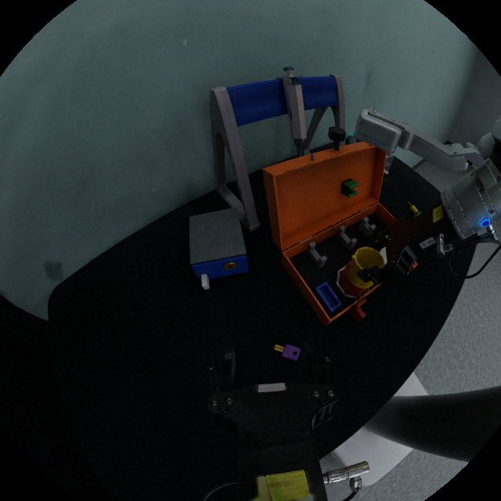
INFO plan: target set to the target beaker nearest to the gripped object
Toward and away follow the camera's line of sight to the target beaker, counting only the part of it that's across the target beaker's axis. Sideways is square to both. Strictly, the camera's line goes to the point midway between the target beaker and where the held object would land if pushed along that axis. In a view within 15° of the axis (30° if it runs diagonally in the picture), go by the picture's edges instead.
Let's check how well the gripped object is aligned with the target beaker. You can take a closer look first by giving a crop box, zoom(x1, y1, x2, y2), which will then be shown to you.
zoom(310, 230, 410, 330)
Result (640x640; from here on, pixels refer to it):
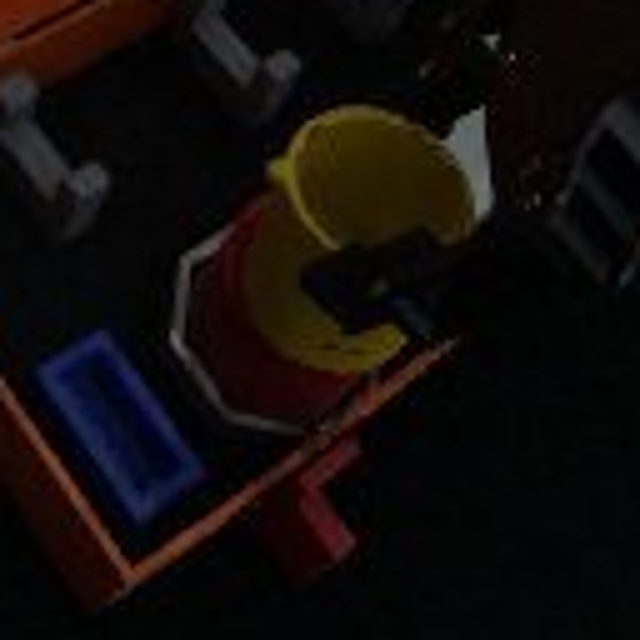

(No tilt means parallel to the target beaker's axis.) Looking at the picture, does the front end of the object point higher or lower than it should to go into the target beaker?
lower

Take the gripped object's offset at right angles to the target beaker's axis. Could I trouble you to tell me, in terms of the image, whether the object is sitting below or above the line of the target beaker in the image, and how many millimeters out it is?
Below, 4 mm

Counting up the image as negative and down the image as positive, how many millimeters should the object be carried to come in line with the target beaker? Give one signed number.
-4 mm

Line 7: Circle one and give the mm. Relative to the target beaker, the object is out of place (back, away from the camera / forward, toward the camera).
Forward, toward the camera, 12 mm

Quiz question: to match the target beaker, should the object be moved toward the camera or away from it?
Away from it
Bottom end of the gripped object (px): (329, 290)
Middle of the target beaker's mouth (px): (320, 276)
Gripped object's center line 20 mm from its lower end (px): (353, 245)
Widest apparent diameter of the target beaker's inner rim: 187 px
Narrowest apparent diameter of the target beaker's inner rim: 154 px
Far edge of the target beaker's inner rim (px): (368, 219)
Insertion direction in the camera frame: [0.06, 0.53, 0.84]
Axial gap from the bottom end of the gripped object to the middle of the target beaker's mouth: 15 mm
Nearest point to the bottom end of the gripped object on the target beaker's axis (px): (341, 251)
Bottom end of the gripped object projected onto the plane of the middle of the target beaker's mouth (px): (308, 315)
